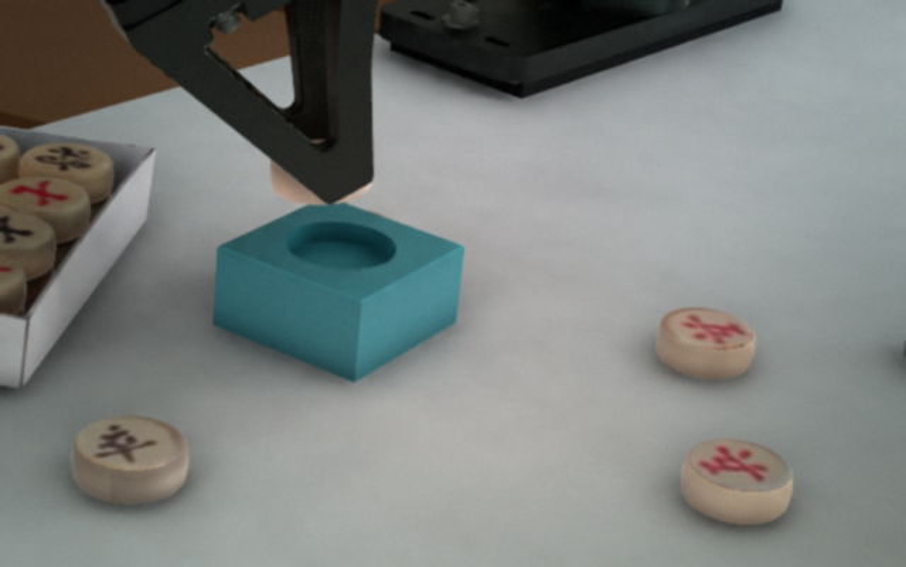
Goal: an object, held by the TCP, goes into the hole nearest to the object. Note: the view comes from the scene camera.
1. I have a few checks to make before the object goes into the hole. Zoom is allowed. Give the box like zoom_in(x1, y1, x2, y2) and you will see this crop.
zoom_in(210, 80, 500, 370)
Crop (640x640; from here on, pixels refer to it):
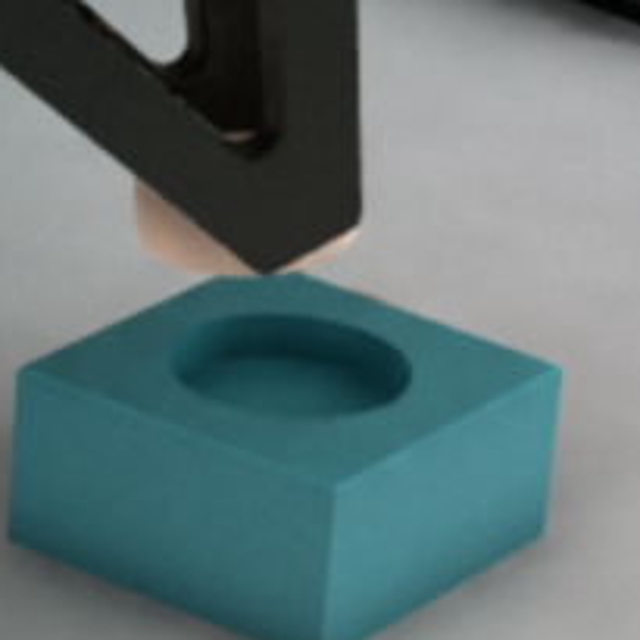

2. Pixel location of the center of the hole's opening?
(289, 364)

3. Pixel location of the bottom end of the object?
(247, 242)

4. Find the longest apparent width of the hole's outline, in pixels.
248 px

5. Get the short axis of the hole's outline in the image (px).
102 px

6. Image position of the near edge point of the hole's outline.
(285, 416)

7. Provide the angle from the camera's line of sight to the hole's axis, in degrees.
66 degrees

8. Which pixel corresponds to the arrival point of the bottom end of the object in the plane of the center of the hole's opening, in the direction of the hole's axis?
(237, 367)

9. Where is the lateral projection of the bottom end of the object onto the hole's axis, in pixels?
(300, 239)

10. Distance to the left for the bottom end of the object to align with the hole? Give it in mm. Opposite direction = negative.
-6.2

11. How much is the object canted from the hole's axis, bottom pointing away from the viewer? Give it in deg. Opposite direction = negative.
-3

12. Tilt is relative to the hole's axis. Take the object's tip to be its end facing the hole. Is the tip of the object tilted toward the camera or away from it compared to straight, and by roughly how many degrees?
Toward the camera, 3°

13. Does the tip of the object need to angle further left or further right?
Further left

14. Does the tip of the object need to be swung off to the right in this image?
No.
